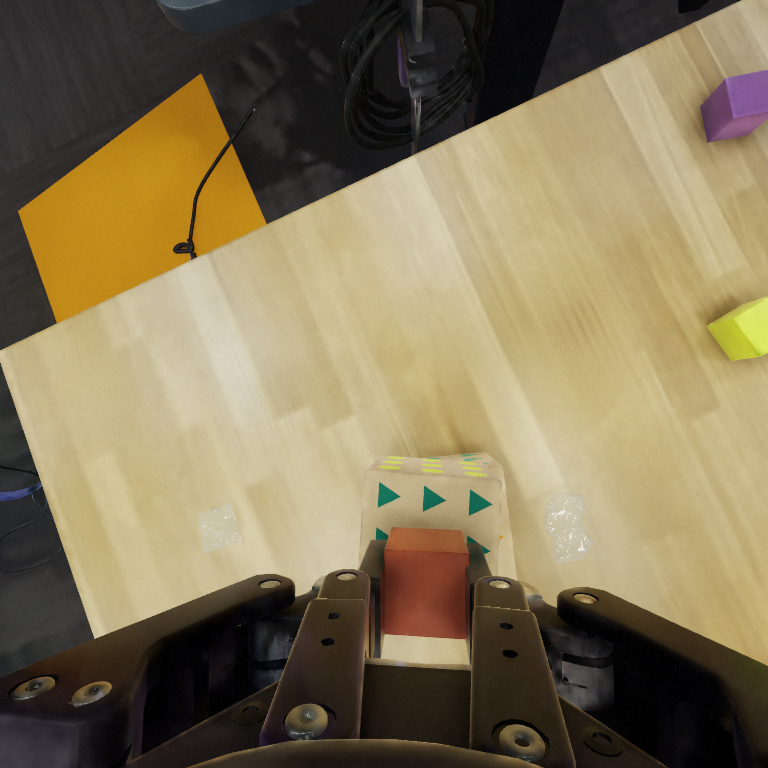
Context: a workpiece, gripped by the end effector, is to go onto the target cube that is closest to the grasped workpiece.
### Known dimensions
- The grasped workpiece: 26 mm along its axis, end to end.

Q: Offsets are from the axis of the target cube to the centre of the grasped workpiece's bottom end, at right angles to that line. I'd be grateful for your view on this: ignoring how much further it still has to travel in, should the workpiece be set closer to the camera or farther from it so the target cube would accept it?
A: closer
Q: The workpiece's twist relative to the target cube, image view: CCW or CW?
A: CCW
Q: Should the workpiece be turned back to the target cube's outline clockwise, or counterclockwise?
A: clockwise
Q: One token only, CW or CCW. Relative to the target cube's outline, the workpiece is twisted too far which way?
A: CCW
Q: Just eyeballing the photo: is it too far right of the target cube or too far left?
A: It's too far left.
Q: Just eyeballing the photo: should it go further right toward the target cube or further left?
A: It should go further right.
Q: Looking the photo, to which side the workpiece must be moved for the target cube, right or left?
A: Right
